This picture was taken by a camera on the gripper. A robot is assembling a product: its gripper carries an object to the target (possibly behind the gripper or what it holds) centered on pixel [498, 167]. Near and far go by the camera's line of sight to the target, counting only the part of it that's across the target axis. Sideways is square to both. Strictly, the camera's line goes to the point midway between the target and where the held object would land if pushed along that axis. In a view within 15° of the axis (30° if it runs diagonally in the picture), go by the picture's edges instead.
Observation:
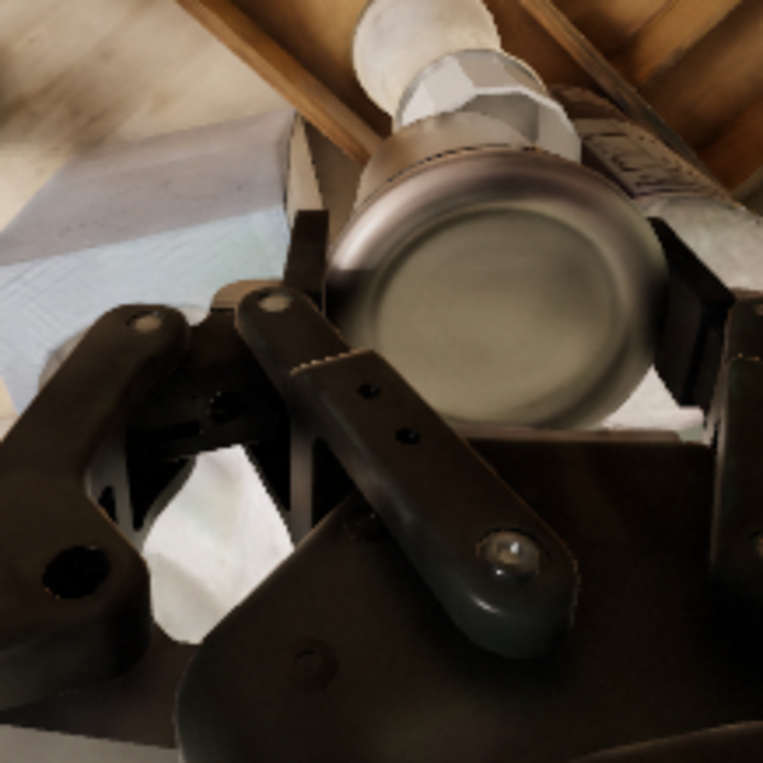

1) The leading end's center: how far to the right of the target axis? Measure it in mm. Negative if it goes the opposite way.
-14.4
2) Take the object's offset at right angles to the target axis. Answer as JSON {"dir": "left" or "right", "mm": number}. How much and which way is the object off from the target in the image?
{"dir": "left", "mm": 14.4}
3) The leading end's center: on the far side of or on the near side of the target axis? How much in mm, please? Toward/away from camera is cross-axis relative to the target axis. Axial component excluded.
far side, 1.3 mm
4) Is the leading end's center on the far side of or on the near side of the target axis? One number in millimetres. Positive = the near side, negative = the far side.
-1.3
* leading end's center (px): x=452, y=202
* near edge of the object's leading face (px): x=409, y=121
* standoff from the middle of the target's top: 3.9 mm
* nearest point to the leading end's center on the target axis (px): x=501, y=172
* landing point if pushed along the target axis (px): x=450, y=197
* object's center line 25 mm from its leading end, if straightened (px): x=469, y=243
